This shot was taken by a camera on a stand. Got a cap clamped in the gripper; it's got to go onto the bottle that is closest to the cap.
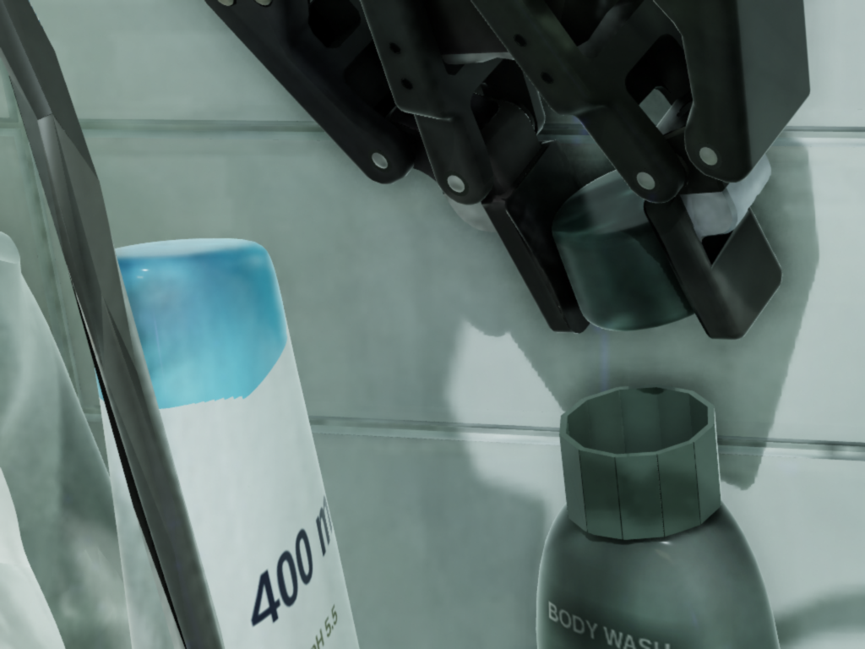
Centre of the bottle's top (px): (636, 419)
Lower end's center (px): (667, 290)
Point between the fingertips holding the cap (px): (670, 313)
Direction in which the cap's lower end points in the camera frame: [0.36, 0.84, 0.41]
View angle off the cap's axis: 65°
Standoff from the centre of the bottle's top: 21.7 mm
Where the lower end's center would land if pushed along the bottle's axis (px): (676, 382)
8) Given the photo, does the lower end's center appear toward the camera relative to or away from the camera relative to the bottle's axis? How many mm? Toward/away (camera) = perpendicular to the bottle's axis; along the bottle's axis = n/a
Away, 15.4 mm
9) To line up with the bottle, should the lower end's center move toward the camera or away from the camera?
Toward
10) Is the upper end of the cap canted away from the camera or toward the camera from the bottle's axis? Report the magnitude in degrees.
Toward, 1°
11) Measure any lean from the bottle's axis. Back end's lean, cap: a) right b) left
b
